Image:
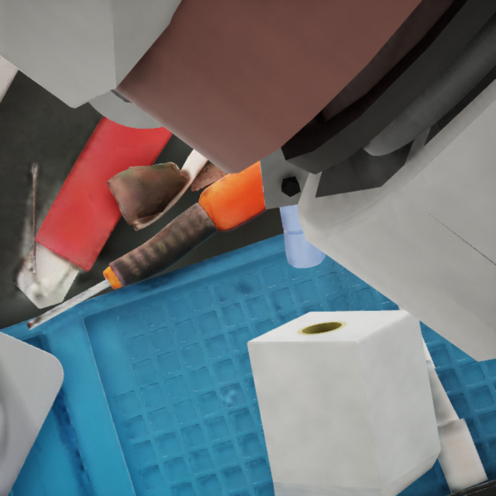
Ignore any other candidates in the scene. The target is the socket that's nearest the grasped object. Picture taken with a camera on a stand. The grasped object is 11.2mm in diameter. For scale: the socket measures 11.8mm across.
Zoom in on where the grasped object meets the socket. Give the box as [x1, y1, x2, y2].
[270, 220, 410, 360]
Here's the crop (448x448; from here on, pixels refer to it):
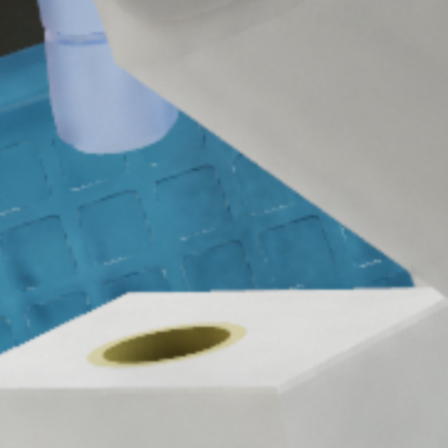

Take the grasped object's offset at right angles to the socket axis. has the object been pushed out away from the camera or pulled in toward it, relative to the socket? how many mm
pulled in toward the camera, 3.3 mm

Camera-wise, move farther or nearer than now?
Farther

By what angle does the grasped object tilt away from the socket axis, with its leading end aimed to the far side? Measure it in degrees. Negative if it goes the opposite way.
8

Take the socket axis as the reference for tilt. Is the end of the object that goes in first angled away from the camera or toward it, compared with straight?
away

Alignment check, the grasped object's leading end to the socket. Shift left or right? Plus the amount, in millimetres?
Right, 0.8 mm

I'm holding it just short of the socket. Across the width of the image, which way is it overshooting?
To the left.

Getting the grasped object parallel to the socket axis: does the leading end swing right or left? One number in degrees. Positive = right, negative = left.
1

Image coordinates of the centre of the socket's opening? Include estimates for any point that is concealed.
(166, 344)

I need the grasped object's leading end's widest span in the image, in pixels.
121 px

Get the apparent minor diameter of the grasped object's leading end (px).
38 px

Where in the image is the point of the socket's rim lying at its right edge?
(231, 333)

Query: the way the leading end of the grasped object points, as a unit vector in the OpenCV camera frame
[0.17, 0.94, 0.30]

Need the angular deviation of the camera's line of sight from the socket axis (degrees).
77°

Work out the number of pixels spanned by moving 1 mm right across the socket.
11.1

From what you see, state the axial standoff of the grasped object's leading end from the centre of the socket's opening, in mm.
20.2 mm

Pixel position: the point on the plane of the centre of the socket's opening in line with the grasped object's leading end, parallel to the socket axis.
(159, 354)

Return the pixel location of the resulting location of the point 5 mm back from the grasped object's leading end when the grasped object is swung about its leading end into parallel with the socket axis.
(110, 83)
